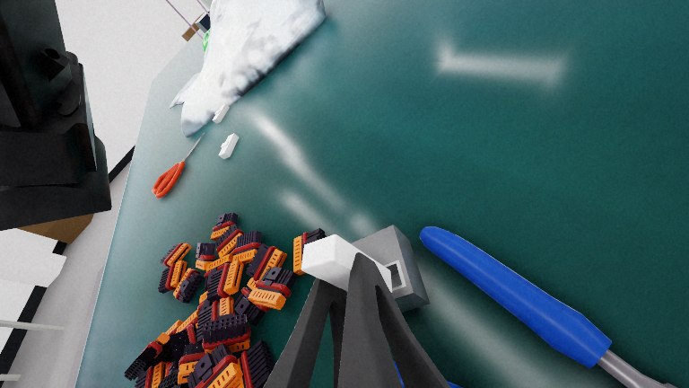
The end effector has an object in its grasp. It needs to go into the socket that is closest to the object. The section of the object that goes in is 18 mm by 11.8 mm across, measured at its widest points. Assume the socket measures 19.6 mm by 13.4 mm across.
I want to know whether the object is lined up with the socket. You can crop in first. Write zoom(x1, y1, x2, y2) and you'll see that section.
zoom(280, 210, 440, 370)
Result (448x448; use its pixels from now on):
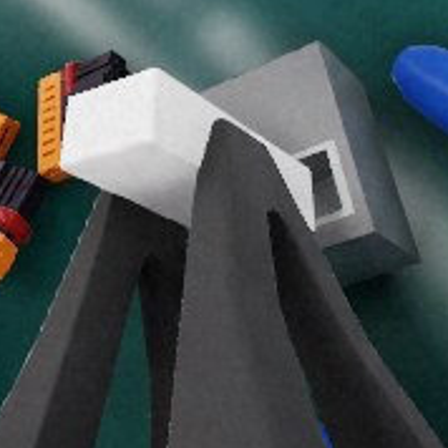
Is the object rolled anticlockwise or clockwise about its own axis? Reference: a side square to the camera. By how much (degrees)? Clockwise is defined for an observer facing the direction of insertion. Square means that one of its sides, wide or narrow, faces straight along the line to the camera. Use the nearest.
Anticlockwise, 34.2°
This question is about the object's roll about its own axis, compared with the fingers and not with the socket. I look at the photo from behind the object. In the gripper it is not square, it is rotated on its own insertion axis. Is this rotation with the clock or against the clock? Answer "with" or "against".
with
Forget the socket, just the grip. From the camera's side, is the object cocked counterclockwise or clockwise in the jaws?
clockwise
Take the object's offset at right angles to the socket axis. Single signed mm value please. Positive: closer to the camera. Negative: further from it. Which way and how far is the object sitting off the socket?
8
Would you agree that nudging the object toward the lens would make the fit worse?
Yes
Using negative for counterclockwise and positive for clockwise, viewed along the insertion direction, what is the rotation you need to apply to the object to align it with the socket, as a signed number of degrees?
-8.7°
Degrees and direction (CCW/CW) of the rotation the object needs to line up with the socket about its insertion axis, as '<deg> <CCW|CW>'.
8.7 CCW
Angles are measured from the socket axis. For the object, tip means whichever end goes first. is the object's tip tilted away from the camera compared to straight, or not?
no
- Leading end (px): (272, 210)
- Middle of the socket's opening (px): (293, 193)
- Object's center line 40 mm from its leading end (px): (138, 135)
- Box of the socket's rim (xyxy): [248, 148, 343, 238]
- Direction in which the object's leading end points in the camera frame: [0.60, 0.51, 0.62]
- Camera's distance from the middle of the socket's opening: 16.6 cm
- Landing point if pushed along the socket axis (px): (312, 232)
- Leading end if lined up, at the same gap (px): (253, 168)
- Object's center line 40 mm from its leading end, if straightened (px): (153, 143)
